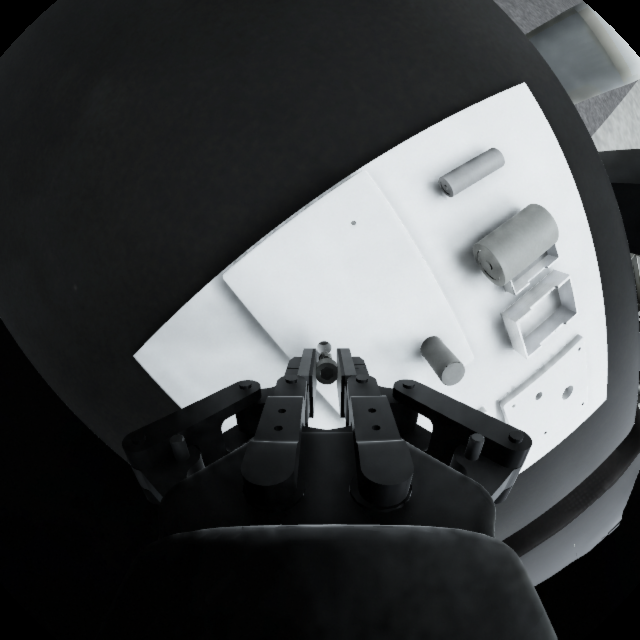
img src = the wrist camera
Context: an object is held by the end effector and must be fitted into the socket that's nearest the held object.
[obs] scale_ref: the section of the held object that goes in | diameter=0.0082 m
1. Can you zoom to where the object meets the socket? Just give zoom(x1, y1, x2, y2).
zoom(270, 310, 370, 410)
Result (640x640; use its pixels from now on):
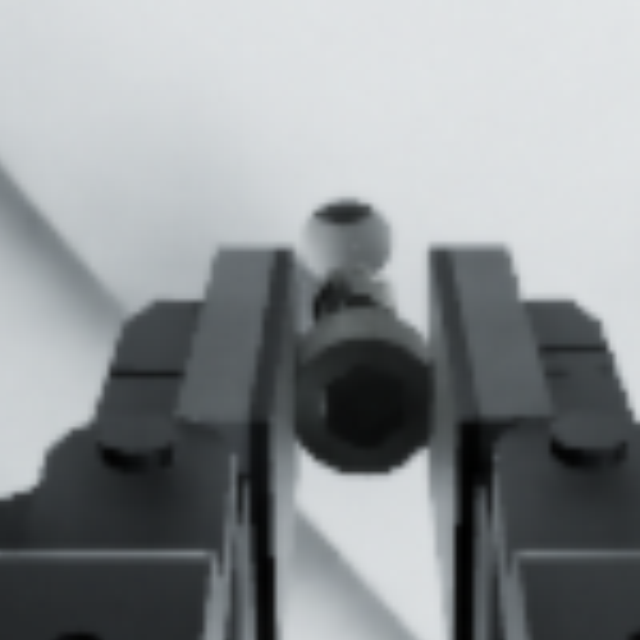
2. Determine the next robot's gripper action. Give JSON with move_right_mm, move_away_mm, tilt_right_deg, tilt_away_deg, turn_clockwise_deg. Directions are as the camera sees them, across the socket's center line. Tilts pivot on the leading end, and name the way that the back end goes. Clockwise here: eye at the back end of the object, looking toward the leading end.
{"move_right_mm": -0.4, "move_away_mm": -4.6, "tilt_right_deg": 0, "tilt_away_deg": 9, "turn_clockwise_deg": 0}
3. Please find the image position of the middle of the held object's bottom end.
[354, 303]
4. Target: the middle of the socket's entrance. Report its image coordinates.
[345, 243]
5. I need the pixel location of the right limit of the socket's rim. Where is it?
[391, 239]
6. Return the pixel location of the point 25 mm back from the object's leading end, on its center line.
[363, 394]
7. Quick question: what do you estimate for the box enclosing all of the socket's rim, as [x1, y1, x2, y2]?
[300, 201, 391, 283]
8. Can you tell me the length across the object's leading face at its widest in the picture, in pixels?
84 px
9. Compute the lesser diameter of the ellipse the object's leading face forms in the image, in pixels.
79 px
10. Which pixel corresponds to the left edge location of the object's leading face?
[311, 306]
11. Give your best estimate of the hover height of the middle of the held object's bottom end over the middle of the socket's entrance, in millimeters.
4 mm
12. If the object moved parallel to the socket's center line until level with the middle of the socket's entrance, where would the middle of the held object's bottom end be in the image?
[352, 284]
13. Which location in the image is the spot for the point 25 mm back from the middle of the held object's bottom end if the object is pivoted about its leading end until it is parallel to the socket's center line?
[363, 437]
